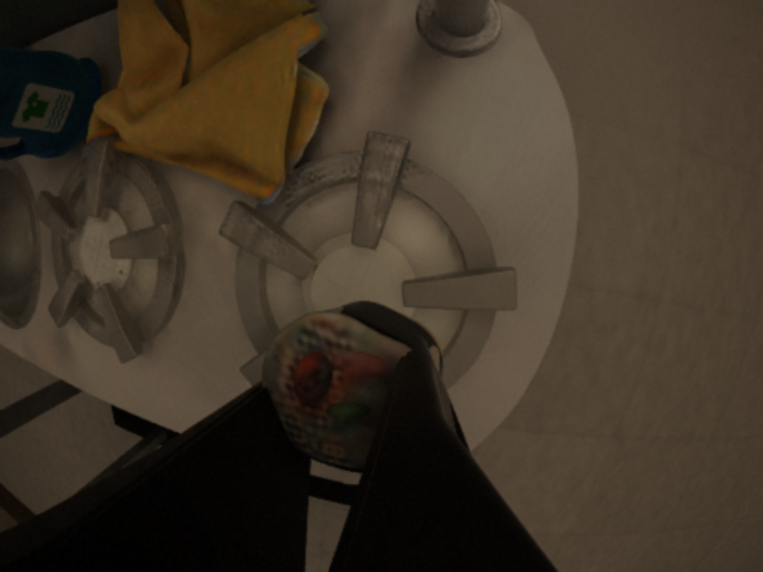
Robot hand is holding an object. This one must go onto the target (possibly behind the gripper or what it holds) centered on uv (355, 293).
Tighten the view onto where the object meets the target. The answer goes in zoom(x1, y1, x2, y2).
zoom(240, 180, 570, 510)
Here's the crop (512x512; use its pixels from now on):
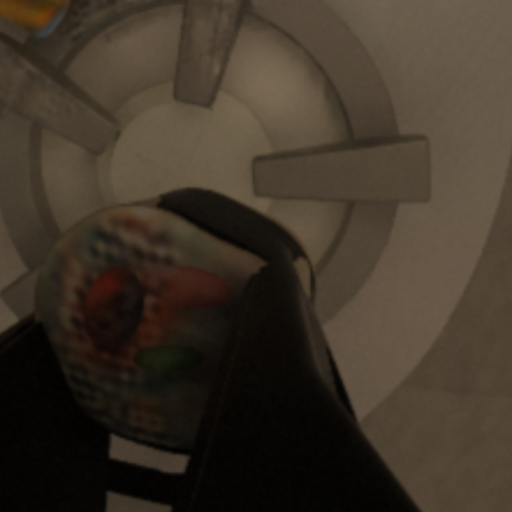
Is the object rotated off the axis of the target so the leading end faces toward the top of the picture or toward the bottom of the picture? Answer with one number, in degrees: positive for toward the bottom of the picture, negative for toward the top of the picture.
-0.2
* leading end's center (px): (211, 291)
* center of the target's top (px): (179, 175)
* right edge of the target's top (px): (253, 178)
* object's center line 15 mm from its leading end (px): (191, 336)
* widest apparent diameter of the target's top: 146 px
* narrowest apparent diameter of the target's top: 139 px
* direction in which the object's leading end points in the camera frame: [0.16, -0.19, 0.97]
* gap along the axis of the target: 84 mm
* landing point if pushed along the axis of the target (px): (259, 175)
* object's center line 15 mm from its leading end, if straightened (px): (192, 336)
